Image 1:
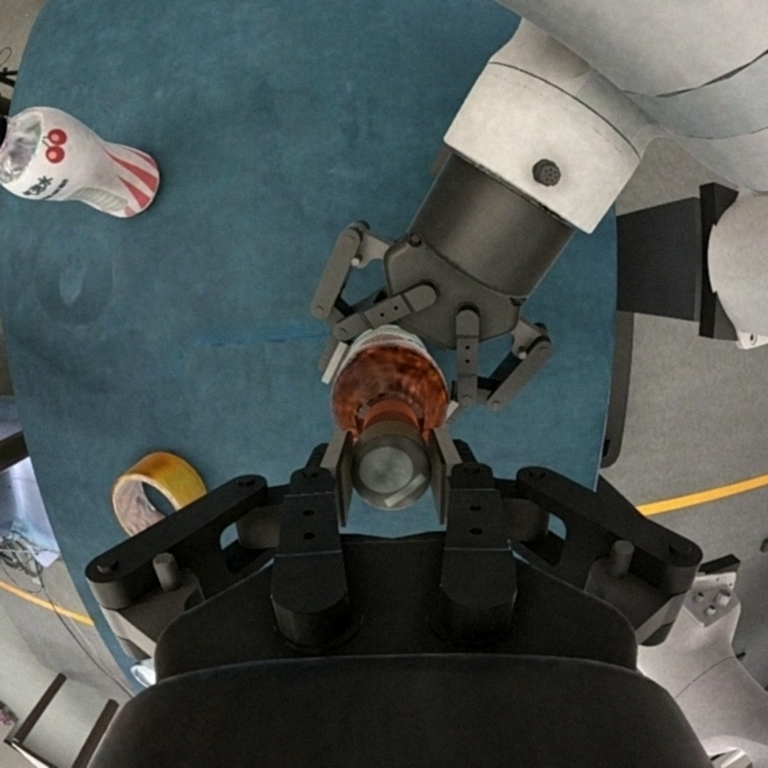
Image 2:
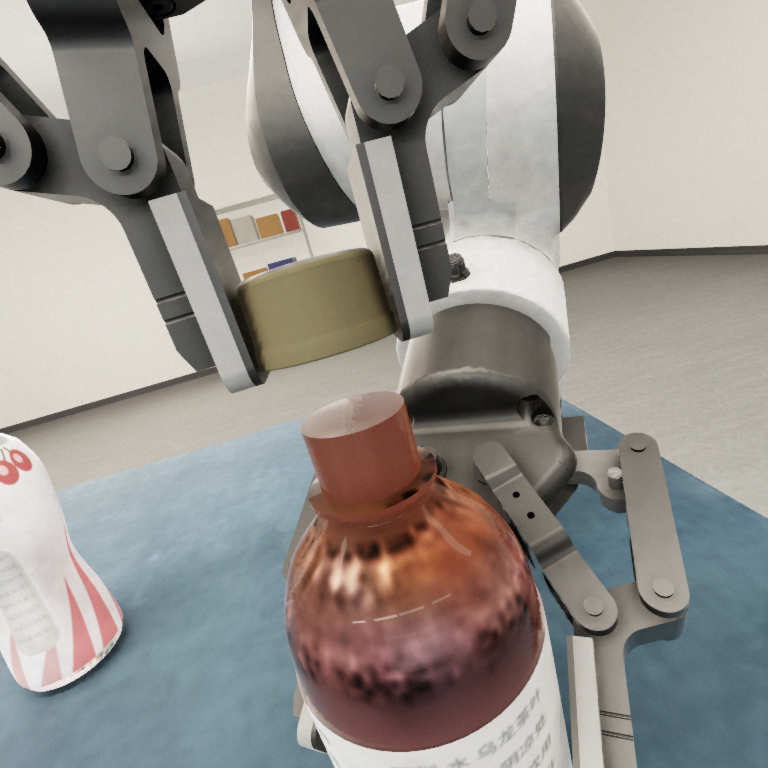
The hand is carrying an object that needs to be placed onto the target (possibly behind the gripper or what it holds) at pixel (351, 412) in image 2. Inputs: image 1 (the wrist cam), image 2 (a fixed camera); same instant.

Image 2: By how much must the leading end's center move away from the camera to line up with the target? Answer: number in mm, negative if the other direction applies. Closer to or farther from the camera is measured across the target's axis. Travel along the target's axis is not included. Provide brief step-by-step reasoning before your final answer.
Image 2: leading end at [330, 348], target at [351, 412]
Image 1: leading end at [390, 458], target at [391, 437]
Let g be the gap along the axis, d the offset away from image 2's camera, and s the offset to the right in image 2
s ≈ -0.5 mm
In image 2 it looks 14.6 mm out along the axis: 0.94 g + 0.33 d = 14.6
In image 1 it looks 8.2 mm out along the axis: 0.36 g - 0.93 d = 8.2
Solving: g = 16.4 mm, d = -2.5 mm
So: 2.5

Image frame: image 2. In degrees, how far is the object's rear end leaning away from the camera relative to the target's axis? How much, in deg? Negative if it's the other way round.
5

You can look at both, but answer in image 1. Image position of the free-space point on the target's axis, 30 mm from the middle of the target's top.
[392, 467]

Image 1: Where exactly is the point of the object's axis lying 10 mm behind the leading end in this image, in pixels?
[391, 466]

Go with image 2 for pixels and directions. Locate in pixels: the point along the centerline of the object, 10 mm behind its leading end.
[316, 303]

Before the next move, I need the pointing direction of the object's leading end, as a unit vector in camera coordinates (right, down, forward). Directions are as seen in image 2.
[0.27, 0.94, 0.20]

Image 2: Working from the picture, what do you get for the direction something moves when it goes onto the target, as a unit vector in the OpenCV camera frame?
[0.26, 0.92, 0.29]

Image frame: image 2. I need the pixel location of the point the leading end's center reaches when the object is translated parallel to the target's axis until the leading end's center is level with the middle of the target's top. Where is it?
[350, 416]

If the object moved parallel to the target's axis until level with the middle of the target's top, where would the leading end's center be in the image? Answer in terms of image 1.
[390, 443]
